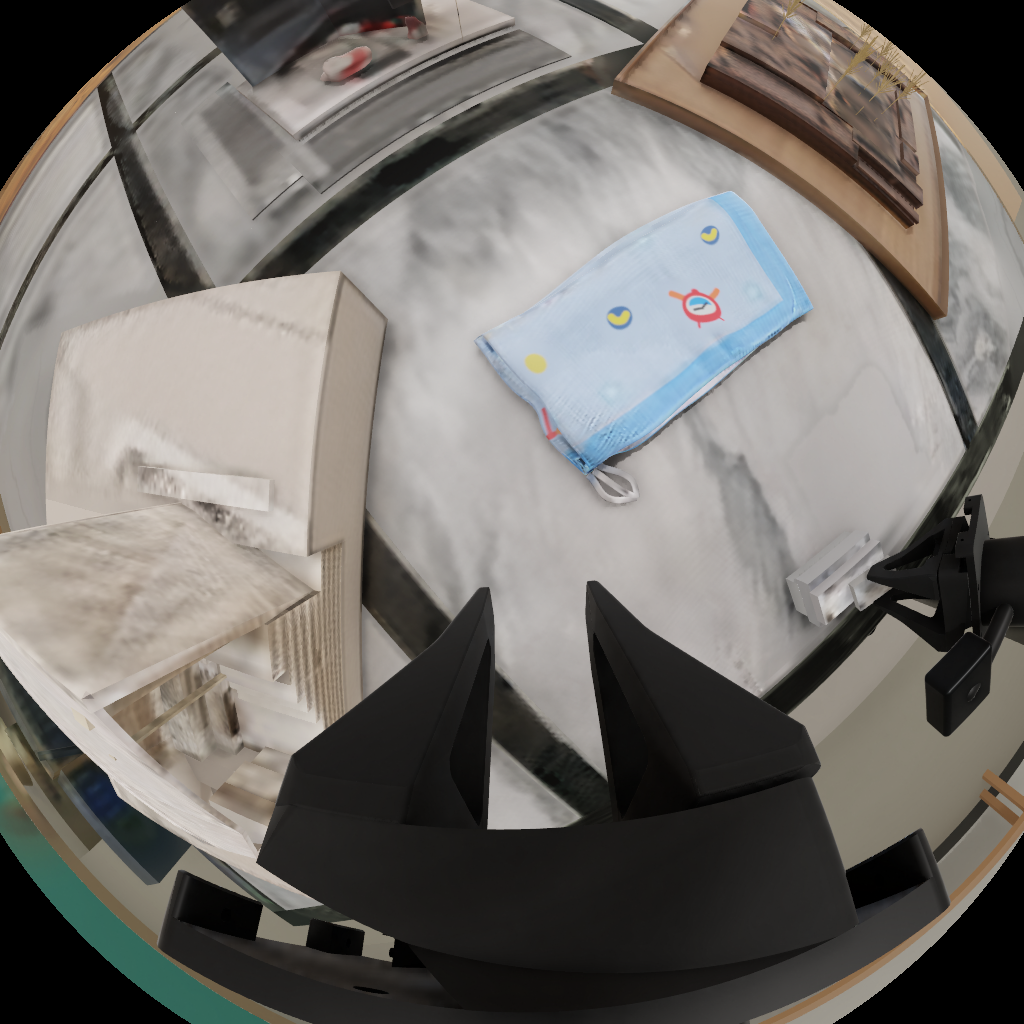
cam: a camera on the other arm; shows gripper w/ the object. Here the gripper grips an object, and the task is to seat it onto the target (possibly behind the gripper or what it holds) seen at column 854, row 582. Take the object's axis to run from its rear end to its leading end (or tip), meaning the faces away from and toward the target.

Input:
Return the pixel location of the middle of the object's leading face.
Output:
[872, 581]
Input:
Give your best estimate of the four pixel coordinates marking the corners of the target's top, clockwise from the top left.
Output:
[817, 596], [880, 540], [886, 570], [825, 625]
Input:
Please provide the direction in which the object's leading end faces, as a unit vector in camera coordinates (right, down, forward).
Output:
[0.26, -0.22, 0.94]
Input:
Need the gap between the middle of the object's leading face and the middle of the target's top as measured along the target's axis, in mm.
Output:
7 mm
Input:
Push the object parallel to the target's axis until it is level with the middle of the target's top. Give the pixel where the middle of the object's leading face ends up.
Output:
[866, 579]
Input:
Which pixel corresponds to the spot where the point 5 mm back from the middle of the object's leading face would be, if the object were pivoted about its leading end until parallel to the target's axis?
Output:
[876, 582]
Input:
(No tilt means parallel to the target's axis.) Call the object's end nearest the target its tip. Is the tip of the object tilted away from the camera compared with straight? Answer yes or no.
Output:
yes
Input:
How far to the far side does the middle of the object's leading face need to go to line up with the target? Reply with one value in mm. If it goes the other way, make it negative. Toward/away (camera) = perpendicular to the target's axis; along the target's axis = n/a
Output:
-13
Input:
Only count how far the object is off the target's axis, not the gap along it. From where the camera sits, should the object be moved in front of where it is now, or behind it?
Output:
in front
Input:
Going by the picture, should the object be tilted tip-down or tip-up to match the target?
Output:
tip-down
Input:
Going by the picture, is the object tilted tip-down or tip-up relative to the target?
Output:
tip-up
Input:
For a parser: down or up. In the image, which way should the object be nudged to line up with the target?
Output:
down
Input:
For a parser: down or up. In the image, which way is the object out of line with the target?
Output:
up
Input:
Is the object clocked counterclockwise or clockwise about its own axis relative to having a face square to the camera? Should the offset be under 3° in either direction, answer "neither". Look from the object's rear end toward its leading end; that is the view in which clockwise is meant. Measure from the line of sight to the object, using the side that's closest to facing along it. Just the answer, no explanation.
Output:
Clockwise
